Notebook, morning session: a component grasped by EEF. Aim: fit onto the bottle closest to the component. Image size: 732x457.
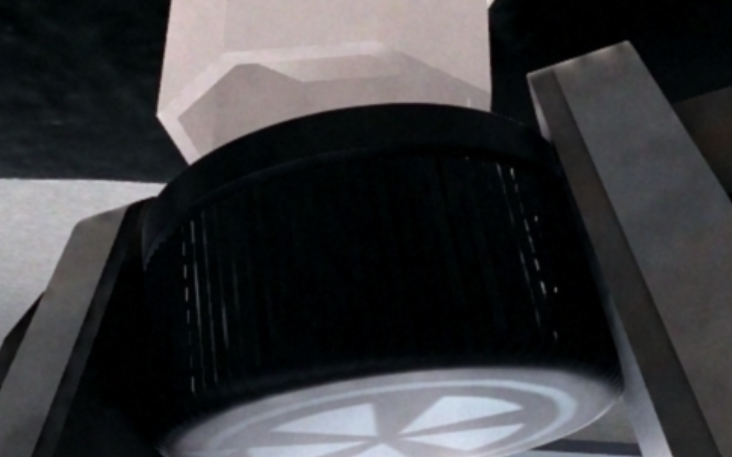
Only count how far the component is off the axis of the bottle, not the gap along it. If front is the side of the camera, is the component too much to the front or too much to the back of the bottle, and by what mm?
Too much to the back, 2.4 mm.

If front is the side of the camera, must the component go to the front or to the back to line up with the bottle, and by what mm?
To the front, 2.4 mm.

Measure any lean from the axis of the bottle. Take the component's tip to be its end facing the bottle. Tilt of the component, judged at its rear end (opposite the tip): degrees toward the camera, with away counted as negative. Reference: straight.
5°

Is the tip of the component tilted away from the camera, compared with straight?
Yes

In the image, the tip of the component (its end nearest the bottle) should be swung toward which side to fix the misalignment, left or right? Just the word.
right

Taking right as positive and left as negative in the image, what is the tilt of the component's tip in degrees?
-10°

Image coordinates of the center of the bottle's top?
(326, 139)

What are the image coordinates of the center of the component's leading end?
(351, 228)

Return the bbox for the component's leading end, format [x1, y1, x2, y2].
[142, 101, 565, 309]

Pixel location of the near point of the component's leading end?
(356, 103)

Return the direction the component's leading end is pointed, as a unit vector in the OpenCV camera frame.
[-0.09, -0.89, 0.46]

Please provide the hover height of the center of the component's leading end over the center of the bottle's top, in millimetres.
6.3

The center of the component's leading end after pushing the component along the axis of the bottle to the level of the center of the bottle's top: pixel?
(353, 155)

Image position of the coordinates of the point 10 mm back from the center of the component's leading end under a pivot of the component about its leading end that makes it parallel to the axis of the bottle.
(347, 356)
